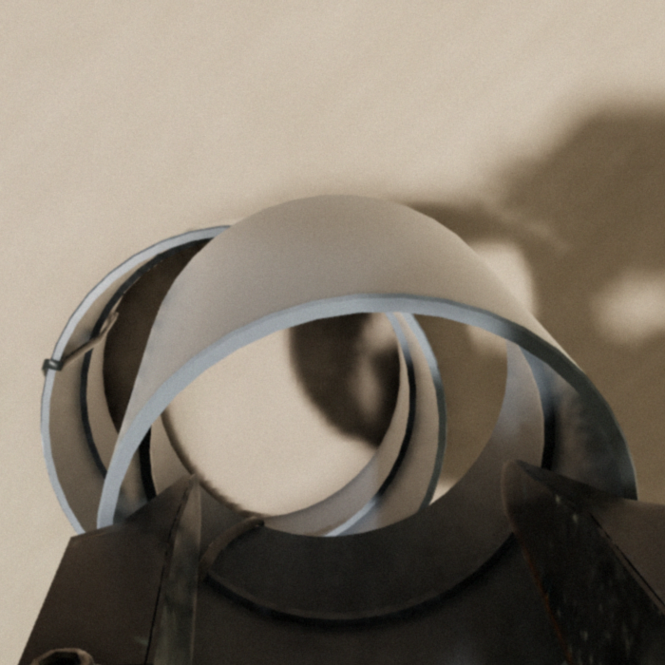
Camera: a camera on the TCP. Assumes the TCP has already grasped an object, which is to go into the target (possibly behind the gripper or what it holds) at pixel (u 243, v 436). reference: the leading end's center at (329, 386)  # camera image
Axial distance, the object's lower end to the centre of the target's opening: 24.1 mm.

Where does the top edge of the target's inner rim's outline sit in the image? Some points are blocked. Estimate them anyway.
(241, 233)
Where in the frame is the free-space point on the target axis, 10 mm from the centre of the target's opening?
(242, 448)
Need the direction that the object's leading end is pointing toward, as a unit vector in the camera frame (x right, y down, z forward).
[-0.02, -0.47, 0.88]
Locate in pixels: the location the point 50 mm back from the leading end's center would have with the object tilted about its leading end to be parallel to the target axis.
(351, 463)
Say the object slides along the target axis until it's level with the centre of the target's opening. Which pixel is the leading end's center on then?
(323, 363)
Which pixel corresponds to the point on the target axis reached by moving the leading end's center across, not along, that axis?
(239, 468)
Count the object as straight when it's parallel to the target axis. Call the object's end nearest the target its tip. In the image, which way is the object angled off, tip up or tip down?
Tip up
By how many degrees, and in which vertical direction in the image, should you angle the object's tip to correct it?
10° down
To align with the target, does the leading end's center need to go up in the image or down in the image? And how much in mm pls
Down, 16 mm
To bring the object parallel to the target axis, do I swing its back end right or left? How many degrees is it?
Left, 1 deg
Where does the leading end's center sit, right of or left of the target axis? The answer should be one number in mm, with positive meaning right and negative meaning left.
+17
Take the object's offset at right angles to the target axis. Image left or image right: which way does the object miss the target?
Image right
